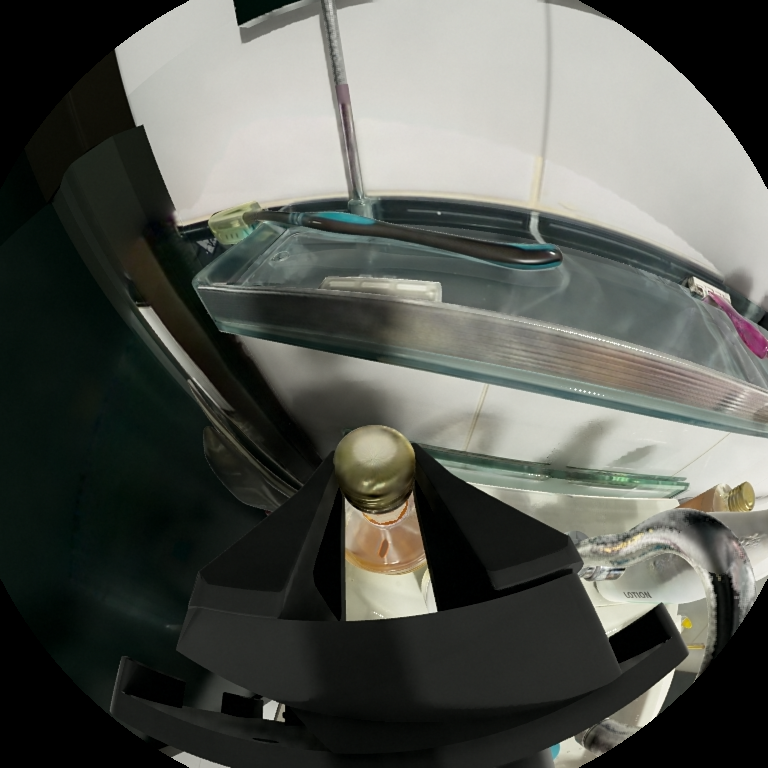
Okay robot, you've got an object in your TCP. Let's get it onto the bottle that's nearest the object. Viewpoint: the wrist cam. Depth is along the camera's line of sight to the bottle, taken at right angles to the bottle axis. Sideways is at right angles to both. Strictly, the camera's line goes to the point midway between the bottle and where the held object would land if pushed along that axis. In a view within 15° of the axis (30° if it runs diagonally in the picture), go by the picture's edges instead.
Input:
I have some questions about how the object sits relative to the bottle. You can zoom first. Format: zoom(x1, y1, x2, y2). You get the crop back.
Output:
zoom(280, 440, 420, 580)
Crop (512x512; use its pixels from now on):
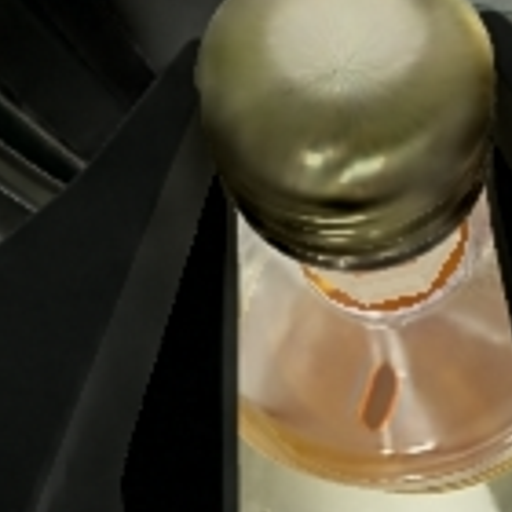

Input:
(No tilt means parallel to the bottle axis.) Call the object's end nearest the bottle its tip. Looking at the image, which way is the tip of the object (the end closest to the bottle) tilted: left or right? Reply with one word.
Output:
left

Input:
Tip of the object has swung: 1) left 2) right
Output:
1
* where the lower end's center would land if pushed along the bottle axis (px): (384, 217)

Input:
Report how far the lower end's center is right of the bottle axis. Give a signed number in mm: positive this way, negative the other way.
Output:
+1.0
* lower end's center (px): (355, 143)
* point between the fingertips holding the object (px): (347, 68)
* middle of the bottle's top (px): (369, 202)

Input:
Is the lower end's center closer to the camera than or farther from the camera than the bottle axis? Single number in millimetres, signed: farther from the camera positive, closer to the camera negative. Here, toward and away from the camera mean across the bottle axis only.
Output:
-2.7

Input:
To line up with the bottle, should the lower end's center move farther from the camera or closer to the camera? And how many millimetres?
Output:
farther, 2.7 mm
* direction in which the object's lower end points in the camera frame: [0.01, 0.64, 0.77]
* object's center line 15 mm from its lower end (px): (350, 86)
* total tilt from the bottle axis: 6°
